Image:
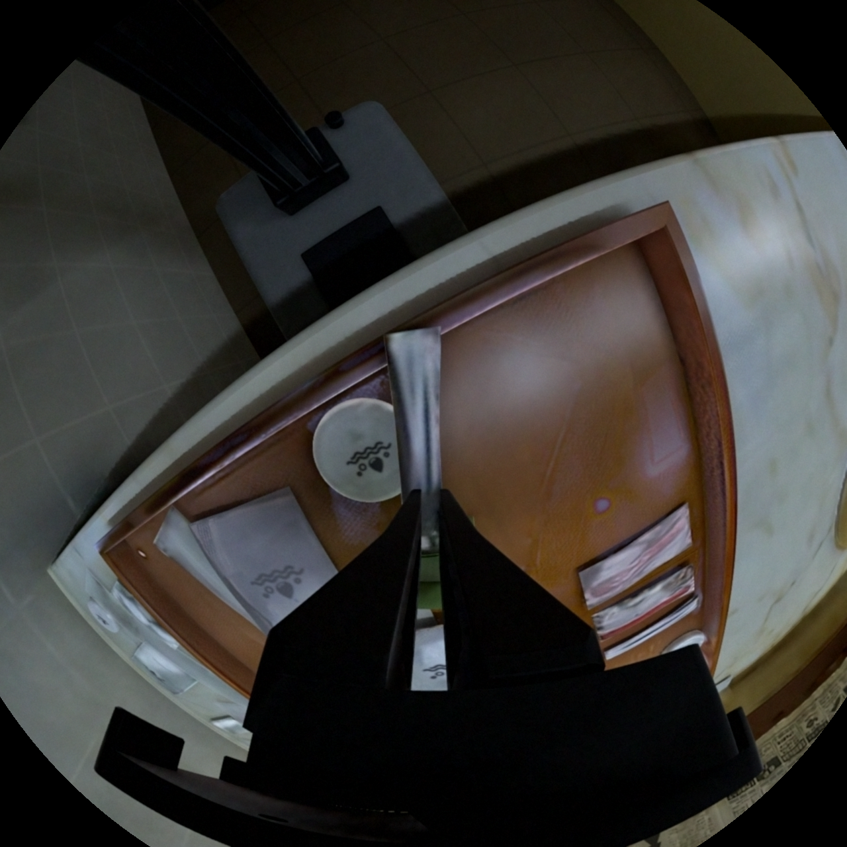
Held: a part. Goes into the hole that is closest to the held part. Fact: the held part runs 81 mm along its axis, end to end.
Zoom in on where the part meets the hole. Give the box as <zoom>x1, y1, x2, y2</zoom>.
<zoom>320, 440, 500, 620</zoom>
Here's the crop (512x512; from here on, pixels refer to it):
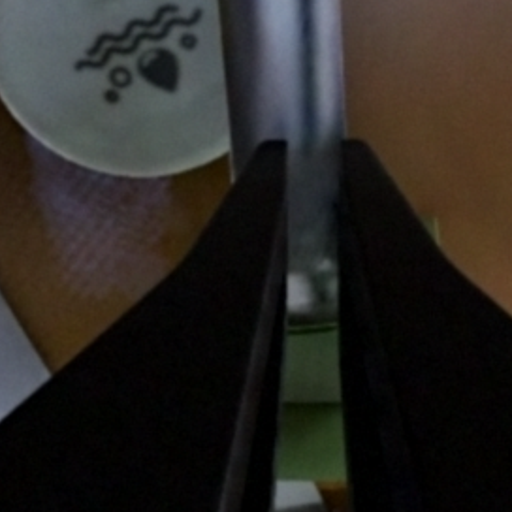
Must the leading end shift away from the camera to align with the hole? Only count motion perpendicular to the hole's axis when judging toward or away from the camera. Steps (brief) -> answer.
Leading end at (301, 331), hole at (298, 322)
Gap along the axis ≈ 0.2 mm
Pushed straight in, it lands at (301, 332)
Its miss has a component of 9.8 px towards the camera
Scale that way ≈ 4.7 px/mm
Offset = 9.8 / 4.7 = 2.1 mm
=> yes
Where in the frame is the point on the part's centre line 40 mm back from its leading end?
(283, 53)
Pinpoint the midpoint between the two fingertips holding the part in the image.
(313, 177)
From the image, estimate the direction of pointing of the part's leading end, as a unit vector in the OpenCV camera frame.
[0.05, 0.95, 0.30]
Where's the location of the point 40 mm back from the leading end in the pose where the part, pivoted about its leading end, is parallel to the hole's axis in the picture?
(285, 53)
